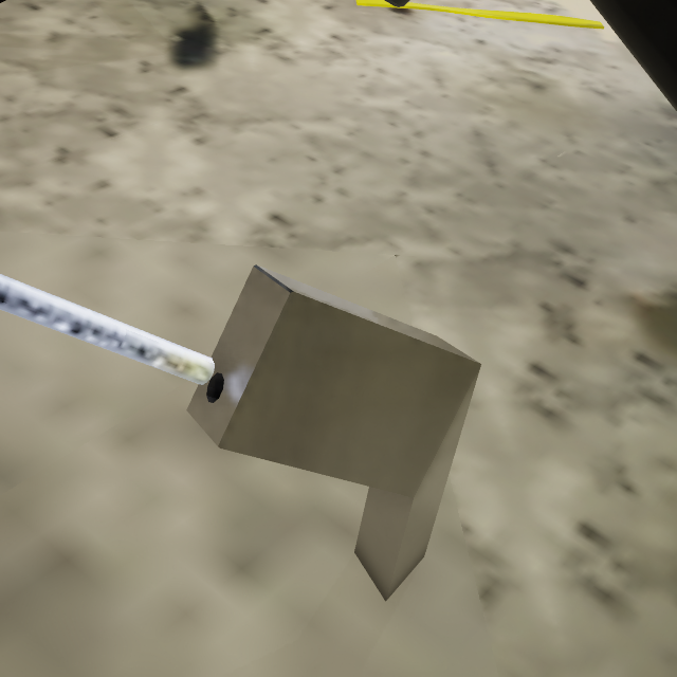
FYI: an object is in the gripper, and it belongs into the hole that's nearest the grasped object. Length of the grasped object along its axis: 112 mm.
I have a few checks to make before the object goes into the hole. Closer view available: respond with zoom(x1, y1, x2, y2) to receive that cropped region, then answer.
zoom(70, 270, 280, 480)
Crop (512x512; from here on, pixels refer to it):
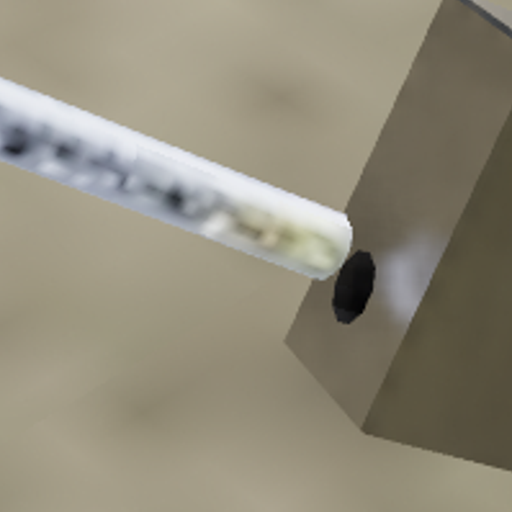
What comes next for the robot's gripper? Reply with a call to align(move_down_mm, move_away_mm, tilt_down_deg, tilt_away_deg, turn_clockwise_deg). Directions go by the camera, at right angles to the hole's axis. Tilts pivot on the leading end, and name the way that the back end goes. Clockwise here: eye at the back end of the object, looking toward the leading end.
align(2.8, 3.0, 3, 2, 0)
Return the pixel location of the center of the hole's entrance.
(353, 287)
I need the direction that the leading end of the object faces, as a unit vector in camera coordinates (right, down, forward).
[0.73, 0.33, 0.60]
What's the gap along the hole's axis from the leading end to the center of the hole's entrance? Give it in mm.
5 mm
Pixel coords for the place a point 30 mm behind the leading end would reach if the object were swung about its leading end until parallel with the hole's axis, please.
(26, 154)
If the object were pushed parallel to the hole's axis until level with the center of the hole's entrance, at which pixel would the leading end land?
(379, 262)
